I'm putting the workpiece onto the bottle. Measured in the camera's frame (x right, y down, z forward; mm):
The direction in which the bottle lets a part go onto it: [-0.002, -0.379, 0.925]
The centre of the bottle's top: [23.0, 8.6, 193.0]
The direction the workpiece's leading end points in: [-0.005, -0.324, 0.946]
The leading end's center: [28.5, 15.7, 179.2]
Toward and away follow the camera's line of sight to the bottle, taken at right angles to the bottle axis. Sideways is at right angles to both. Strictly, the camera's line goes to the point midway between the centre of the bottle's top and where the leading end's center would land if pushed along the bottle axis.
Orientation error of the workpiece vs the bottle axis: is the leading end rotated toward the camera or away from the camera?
away
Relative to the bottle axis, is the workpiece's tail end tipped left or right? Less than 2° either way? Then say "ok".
ok
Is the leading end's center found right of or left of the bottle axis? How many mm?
right, 5 mm
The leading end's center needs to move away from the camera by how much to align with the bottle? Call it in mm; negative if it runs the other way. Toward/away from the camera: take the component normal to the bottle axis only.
-3
